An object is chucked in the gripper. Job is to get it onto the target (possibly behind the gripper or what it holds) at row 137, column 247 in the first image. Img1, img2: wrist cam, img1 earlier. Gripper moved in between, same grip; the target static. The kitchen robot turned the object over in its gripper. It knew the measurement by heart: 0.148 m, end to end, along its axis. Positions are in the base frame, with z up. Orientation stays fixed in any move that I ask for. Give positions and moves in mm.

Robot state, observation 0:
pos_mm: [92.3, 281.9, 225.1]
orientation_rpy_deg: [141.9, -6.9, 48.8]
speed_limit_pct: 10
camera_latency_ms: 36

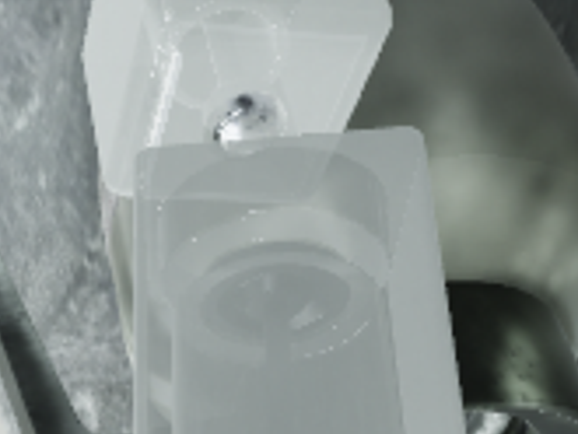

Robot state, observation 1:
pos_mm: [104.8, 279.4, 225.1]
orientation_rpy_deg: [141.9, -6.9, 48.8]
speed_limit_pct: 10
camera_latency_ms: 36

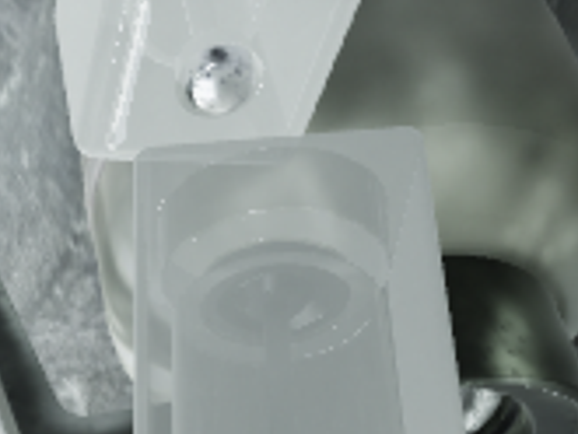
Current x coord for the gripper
104.8 mm
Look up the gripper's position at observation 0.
[92.3, 281.9, 225.1]
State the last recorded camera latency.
36 ms
